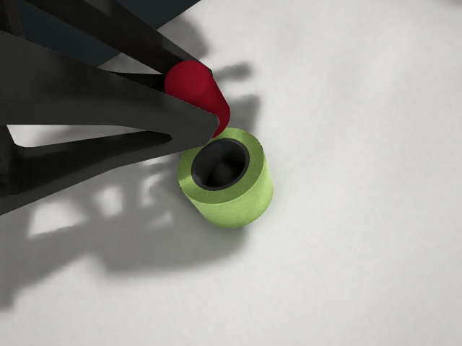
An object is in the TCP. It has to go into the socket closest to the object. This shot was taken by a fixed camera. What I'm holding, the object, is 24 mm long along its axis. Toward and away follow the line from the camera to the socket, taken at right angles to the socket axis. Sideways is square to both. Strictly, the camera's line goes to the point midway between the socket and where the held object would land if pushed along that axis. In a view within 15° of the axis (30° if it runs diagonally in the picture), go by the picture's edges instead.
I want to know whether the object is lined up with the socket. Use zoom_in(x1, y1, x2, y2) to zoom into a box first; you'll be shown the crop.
zoom_in(110, 30, 300, 220)
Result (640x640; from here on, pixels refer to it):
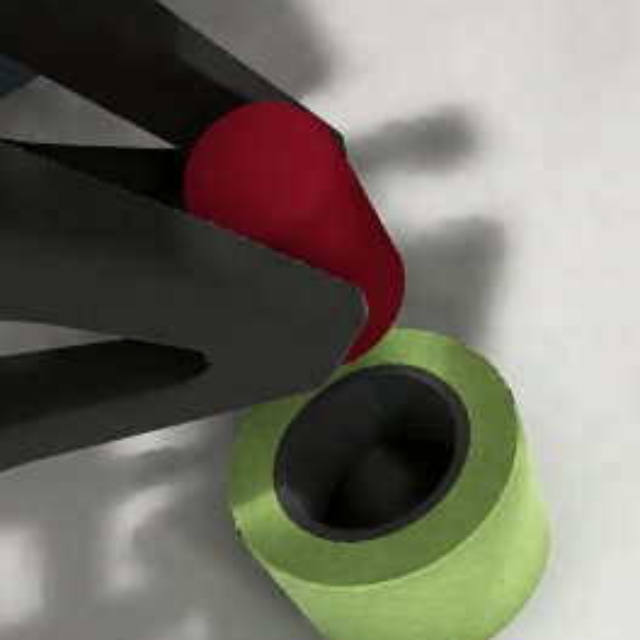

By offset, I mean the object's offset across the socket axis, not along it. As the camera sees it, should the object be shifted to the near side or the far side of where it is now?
the near side

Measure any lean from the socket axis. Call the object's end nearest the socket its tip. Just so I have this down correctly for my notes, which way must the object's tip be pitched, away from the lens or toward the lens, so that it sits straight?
Toward

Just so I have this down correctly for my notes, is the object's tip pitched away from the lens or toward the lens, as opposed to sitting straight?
Away

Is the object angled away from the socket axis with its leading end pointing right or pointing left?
Right

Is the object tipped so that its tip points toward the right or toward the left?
Its tip points toward the right.

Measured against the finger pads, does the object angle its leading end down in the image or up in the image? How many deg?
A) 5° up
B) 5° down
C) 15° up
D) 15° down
A

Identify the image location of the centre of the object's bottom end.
(331, 297)

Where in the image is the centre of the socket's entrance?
(368, 448)

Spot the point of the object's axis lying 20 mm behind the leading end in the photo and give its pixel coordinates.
(262, 200)

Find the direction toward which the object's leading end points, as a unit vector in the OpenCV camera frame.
[0.25, 0.28, 0.93]

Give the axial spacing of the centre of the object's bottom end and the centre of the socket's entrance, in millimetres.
14.3 mm

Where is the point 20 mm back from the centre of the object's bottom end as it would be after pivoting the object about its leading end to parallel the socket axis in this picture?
(264, 159)

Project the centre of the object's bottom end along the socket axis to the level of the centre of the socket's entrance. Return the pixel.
(367, 373)
